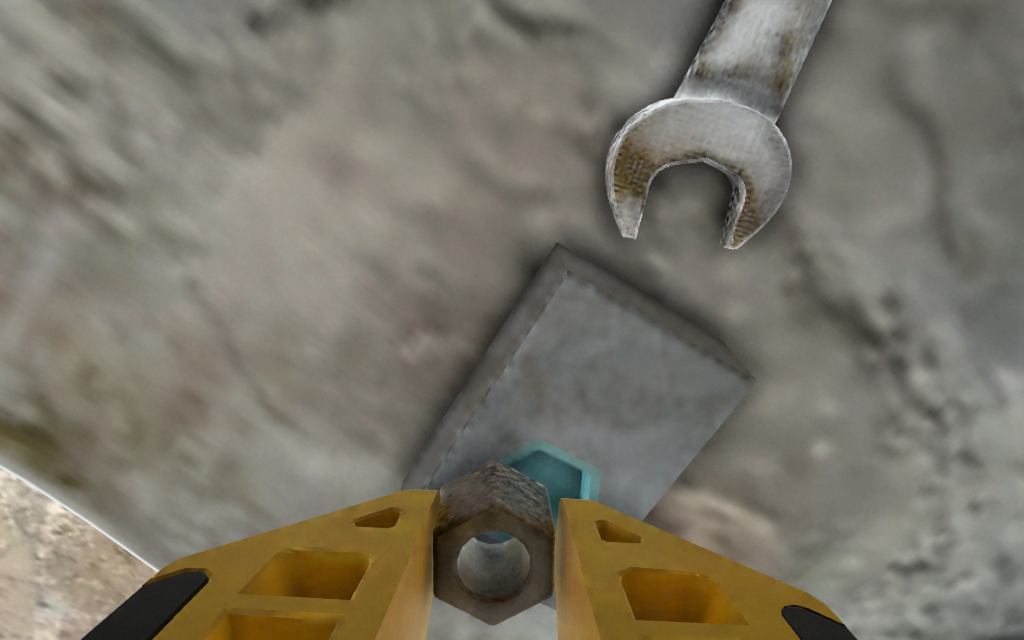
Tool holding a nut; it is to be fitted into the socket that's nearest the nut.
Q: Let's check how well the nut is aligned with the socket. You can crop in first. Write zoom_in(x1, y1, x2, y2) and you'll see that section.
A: zoom_in(320, 290, 670, 640)
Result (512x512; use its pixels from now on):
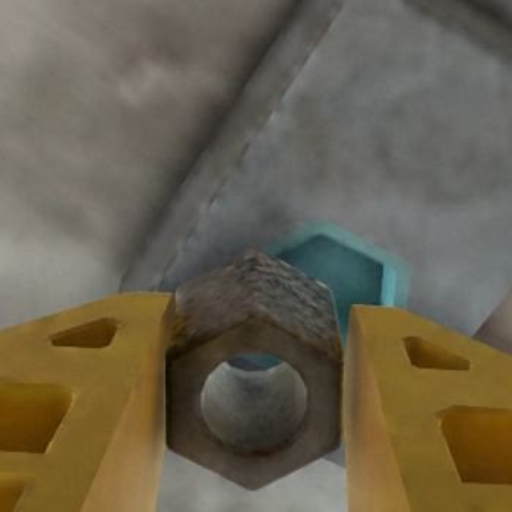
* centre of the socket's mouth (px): (316, 307)
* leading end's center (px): (254, 330)
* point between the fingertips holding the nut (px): (257, 336)
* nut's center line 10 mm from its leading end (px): (254, 381)
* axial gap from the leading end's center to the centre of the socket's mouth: 7.0 mm
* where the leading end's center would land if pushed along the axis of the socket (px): (253, 291)
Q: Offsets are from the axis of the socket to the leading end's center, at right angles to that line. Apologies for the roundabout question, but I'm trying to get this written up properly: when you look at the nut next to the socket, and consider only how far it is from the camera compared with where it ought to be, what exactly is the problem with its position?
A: It's too close to the camera
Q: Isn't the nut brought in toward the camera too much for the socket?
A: Yes
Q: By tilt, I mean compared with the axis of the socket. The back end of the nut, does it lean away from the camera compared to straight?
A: No
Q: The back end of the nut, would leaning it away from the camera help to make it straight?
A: Yes
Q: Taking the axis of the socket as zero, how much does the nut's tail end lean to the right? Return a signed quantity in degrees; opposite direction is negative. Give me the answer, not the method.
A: 1
